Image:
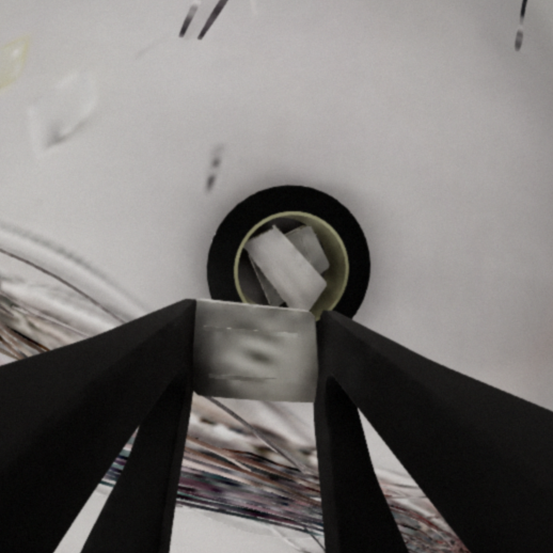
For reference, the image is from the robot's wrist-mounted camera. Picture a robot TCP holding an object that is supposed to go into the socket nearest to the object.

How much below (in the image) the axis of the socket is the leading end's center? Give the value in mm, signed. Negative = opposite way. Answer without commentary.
13.2
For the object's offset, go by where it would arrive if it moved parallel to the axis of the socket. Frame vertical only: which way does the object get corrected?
Toward the top
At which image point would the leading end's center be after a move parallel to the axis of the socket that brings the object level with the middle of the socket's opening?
[244, 312]
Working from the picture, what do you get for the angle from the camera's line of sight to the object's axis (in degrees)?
11 degrees
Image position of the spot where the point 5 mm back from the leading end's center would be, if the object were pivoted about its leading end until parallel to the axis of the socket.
[259, 355]
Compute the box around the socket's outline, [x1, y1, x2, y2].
[238, 215, 345, 324]
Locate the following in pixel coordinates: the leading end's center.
[256, 347]
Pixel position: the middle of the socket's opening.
[294, 271]
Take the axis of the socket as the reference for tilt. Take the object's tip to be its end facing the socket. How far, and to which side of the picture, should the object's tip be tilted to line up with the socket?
5° to the left
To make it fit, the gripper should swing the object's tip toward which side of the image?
Left
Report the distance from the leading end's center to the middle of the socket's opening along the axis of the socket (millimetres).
32.1 mm
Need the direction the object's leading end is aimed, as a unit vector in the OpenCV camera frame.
[-0.09, -0.02, 1.00]
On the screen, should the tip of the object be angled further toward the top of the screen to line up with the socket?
Yes
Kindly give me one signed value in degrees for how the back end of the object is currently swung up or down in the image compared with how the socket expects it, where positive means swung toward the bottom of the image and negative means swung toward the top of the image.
-11°
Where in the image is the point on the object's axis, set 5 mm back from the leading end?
[256, 351]
